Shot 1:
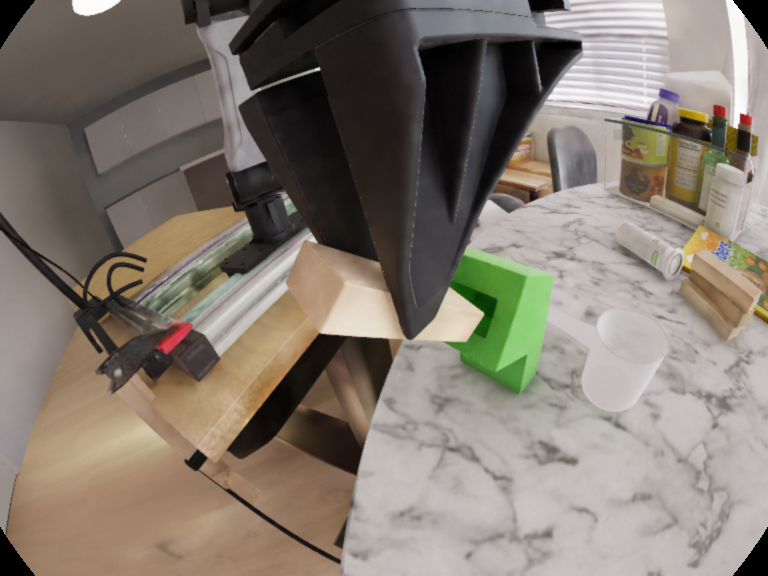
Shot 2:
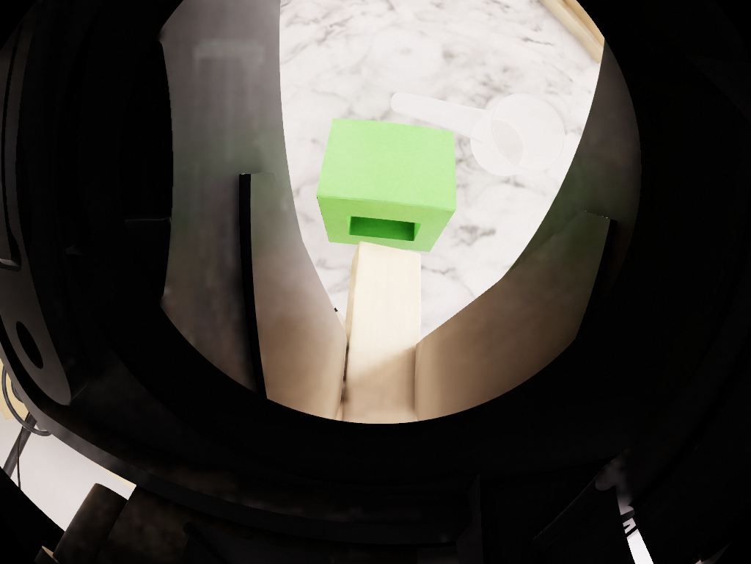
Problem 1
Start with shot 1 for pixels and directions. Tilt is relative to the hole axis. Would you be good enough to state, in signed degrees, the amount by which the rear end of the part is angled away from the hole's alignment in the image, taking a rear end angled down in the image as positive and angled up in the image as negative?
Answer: -10.5°
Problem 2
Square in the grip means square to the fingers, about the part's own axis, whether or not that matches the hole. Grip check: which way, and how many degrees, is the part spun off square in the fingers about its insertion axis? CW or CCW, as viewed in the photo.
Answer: CW 12.2°
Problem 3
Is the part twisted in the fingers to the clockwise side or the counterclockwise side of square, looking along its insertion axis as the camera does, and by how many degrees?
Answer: the clockwise side, 12.2 degrees
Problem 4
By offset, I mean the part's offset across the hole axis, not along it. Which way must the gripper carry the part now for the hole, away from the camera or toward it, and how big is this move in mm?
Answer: Away from the camera, 2 mm.
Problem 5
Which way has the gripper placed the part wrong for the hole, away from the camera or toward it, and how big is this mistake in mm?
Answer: Toward the camera, 2 mm.
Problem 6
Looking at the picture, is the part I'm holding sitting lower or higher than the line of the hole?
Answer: lower
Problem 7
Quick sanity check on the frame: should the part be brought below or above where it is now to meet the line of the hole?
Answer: Above
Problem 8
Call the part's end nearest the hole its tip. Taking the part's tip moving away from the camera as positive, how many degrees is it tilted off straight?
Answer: 7.1°
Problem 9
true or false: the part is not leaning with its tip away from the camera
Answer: false
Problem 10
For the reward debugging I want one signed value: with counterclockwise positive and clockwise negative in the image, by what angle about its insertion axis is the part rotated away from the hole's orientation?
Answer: -11.8°
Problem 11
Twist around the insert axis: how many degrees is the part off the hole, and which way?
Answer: 11.8°, clockwise
